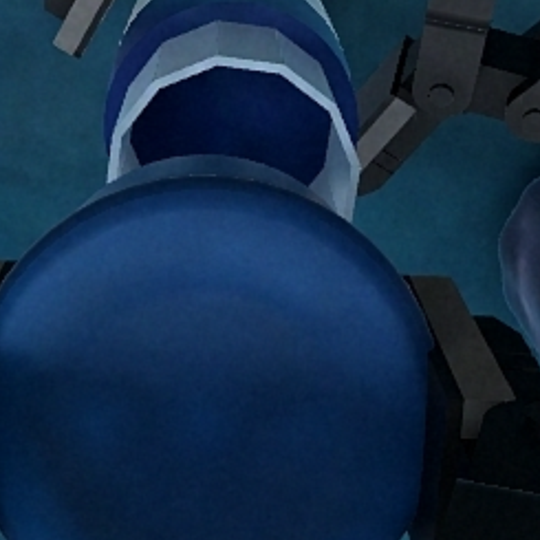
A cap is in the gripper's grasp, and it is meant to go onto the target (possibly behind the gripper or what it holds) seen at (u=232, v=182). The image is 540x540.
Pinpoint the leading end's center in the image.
(205, 326)
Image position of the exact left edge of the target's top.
(104, 181)
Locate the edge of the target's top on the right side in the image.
(361, 182)
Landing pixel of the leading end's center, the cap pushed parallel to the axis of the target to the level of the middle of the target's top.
(208, 242)
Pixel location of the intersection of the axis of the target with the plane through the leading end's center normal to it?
(235, 254)
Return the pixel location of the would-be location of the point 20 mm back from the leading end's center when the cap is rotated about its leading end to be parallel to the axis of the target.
(203, 392)
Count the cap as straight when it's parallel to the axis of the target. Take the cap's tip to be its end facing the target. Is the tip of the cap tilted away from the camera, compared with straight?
Yes
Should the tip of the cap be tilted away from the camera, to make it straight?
No
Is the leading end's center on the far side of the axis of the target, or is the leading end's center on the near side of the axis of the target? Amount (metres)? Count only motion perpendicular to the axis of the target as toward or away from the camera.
0.010 m to the far side
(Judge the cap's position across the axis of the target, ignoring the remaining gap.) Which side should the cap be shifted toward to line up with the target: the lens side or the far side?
the lens side
